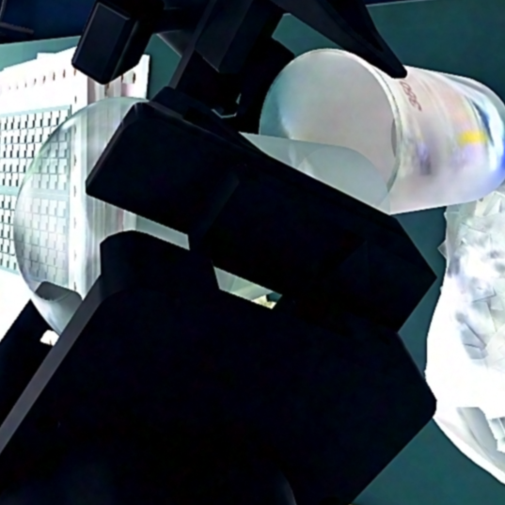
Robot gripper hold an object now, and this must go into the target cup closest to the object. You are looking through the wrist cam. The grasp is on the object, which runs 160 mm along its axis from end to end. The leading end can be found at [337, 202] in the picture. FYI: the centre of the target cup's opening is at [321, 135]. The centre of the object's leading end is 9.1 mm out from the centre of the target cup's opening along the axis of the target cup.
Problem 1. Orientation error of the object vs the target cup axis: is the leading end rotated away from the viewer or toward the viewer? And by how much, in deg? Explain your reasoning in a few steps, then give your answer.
If it were straight, the object would be seen about 38° from end-on
It's seen about 31° from end-on
Its rear end leans 38 - 31 = 7° toward the viewer, so its leading end points away from the viewer
Answer: Away, 7°
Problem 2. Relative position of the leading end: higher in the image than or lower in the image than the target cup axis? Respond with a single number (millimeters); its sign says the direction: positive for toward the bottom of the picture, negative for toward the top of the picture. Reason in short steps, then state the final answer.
Leading end at [337, 202], target cup at [321, 135]
Gap along the axis ≈ 9.1 mm
Pushed straight in, it lands at [349, 201]
Its miss has a component of 66.2 px toward the bottom of the picture
Scale that way ≈ 2.1 px/mm
Offset = 66.2 / 2.1 = 31.5 mm
Answer: +31.5
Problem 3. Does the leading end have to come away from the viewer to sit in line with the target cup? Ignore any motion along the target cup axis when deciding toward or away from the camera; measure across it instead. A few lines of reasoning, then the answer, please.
Leading end at [337, 202], target cup at [321, 135]
Gap along the axis ≈ 9.1 mm
Pushed straight in, it lands at [349, 201]
Its miss has a component of 23.1 px toward the viewer
Scale that way ≈ 1.68 px/mm
Offset = 23.1 / 1.68 = 13.8 mm
Answer: Yes
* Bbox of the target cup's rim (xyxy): [260, 52, 396, 221]
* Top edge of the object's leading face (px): [332, 145]
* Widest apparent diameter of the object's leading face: 117 px
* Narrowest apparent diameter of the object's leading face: 99 px
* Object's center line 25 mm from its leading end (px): [306, 205]
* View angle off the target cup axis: 39°
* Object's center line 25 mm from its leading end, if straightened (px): [301, 205]
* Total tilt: 7°
